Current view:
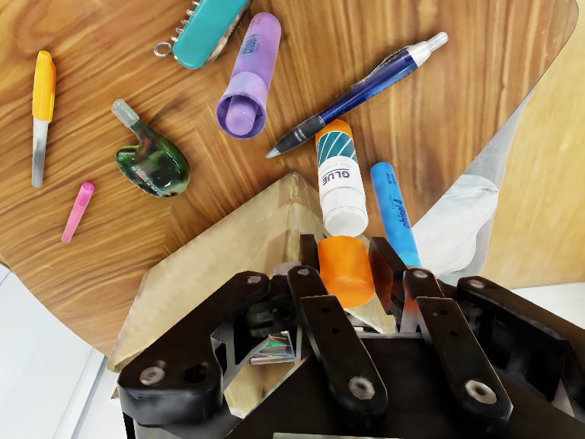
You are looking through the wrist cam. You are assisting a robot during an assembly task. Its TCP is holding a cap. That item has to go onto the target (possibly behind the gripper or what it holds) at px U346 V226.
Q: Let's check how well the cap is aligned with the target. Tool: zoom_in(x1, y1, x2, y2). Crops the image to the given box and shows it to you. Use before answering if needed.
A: zoom_in(250, 170, 400, 320)
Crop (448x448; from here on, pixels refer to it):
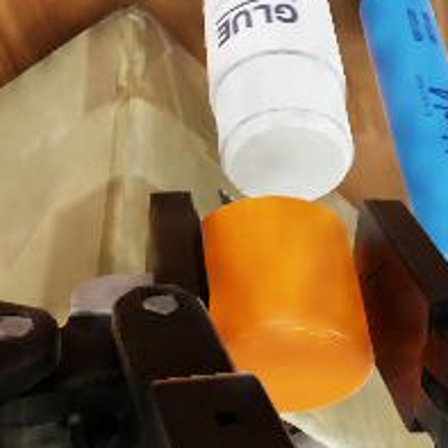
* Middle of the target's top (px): (288, 167)
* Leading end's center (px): (267, 245)
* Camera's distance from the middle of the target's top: 18.4 cm
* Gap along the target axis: 18.3 mm
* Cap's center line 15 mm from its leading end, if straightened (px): (274, 316)
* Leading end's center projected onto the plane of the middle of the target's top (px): (260, 169)
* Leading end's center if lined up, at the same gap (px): (298, 243)
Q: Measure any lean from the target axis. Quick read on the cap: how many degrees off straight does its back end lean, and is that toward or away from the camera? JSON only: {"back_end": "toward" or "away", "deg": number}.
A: {"back_end": "away", "deg": 3}
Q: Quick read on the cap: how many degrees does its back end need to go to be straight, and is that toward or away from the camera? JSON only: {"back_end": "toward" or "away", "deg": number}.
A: {"back_end": "toward", "deg": 3}
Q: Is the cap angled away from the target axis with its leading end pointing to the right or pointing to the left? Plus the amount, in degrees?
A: Left, 1 deg
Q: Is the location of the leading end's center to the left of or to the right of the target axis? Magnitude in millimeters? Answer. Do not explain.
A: Left, 5.3 mm
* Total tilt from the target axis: 3 deg
